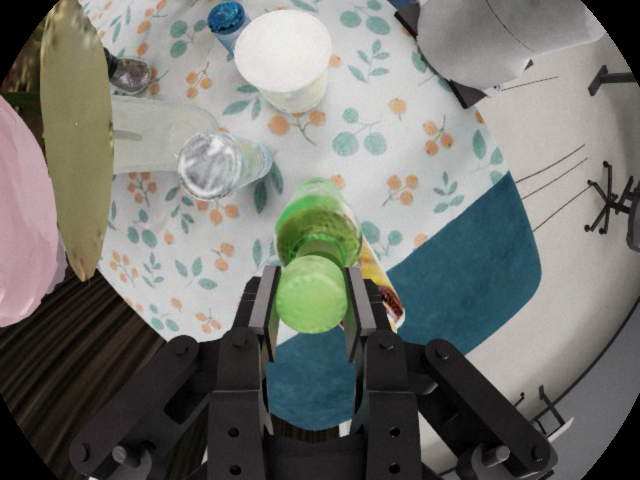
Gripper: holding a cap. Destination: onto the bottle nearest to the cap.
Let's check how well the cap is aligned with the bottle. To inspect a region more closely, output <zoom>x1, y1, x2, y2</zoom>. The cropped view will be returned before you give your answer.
<zoom>240, 230, 370, 360</zoom>
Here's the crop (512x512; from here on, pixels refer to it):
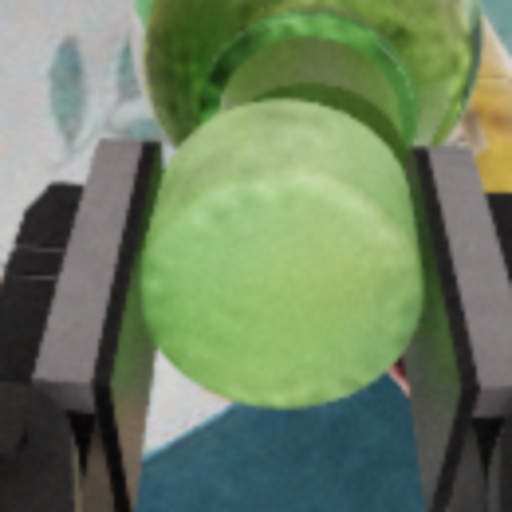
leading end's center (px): (284, 216)
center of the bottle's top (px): (309, 176)
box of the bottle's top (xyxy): [209, 83, 409, 259]
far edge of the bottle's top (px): (308, 260)
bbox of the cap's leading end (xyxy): [158, 99, 411, 318]
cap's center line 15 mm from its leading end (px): (280, 288)
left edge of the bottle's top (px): (208, 175)
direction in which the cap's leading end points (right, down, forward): [0.00, -0.33, 0.95]
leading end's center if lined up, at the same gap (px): (310, 235)
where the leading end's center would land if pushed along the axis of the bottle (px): (285, 158)
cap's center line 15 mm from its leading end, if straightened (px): (282, 290)

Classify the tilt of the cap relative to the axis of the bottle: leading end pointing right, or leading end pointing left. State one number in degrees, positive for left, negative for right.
-1

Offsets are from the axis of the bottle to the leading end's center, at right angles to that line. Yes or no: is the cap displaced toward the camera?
Yes

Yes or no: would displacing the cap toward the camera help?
No
